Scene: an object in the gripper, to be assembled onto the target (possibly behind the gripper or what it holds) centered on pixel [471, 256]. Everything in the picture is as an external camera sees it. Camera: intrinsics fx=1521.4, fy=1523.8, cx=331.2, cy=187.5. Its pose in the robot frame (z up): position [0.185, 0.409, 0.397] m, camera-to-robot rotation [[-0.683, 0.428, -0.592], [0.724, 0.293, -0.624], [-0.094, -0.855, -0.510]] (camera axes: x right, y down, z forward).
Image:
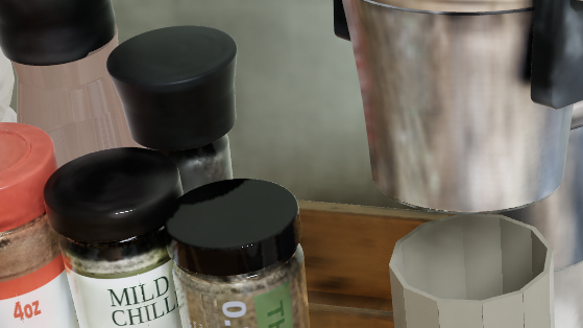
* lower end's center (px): (467,174)
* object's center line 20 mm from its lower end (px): (467,100)
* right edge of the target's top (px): (553,252)
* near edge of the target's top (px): (473,303)
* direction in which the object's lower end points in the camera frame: [0.03, 0.92, 0.40]
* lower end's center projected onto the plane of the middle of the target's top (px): (471,257)
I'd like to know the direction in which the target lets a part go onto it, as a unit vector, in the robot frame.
[0.00, 0.00, -1.00]
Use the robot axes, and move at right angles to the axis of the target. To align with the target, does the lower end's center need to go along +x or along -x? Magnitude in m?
-x, 0.0002 m
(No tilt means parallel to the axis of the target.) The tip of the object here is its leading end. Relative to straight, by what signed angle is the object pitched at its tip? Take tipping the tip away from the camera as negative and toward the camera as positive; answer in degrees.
+7°
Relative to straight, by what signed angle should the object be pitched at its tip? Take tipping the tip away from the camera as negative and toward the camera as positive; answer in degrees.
-7°
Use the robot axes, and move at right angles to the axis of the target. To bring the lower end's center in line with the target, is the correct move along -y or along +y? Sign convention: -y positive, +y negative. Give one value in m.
0.0004
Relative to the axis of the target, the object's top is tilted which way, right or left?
right
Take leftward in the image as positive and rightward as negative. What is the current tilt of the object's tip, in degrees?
3°
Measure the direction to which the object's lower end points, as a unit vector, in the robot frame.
[0.13, 0.04, -0.99]
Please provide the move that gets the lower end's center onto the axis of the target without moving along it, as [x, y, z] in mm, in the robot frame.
[-0.2, -0.4, 0.0]
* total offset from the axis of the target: 0.0004 m
